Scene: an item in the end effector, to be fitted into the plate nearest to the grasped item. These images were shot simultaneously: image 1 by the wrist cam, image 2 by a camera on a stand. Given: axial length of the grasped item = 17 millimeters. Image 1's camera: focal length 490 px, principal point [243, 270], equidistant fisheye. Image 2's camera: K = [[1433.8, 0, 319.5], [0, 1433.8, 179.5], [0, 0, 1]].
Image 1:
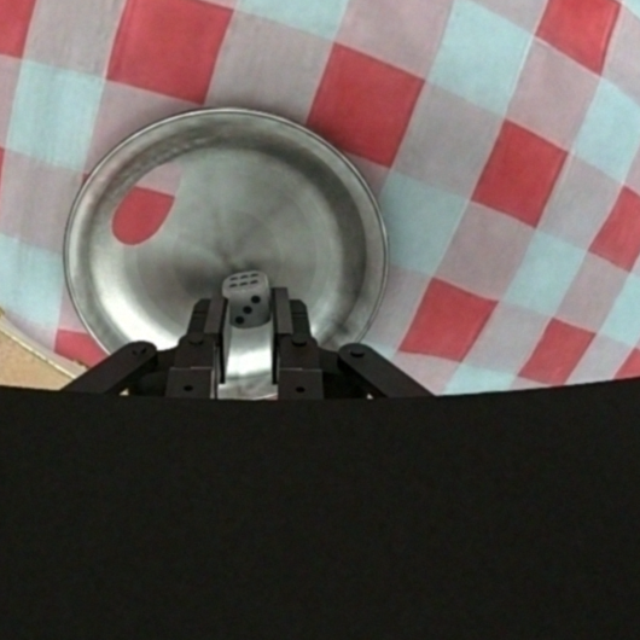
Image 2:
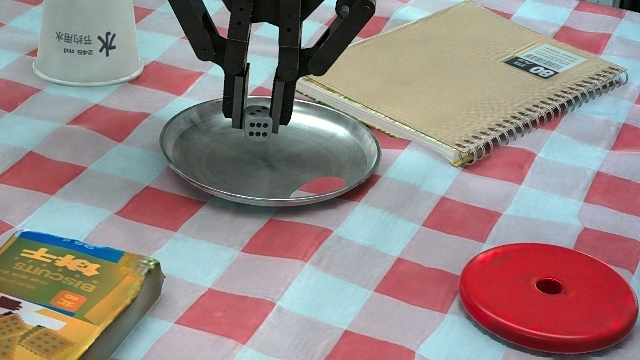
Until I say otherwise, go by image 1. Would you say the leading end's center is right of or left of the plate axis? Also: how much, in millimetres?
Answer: right, 10.4 mm
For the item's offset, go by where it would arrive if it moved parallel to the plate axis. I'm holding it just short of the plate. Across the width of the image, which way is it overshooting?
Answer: To the right.
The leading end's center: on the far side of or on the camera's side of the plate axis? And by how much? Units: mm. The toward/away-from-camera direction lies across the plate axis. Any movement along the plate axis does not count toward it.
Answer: far side, 5.8 mm
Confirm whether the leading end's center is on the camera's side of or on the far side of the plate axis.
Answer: far side
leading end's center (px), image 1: [248, 289]
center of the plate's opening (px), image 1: [224, 272]
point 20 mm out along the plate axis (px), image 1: [221, 295]
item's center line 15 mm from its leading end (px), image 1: [247, 307]
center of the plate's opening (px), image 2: [270, 145]
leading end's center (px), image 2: [256, 135]
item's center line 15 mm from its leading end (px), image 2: [258, 113]
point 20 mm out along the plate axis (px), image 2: [272, 117]
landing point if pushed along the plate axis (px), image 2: [255, 139]
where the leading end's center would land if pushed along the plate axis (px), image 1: [248, 286]
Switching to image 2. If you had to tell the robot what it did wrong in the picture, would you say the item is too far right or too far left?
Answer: I'd say it's too far left.
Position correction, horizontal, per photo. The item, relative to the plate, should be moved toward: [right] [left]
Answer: Right
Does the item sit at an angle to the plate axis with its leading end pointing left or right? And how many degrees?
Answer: left, 1.3 degrees
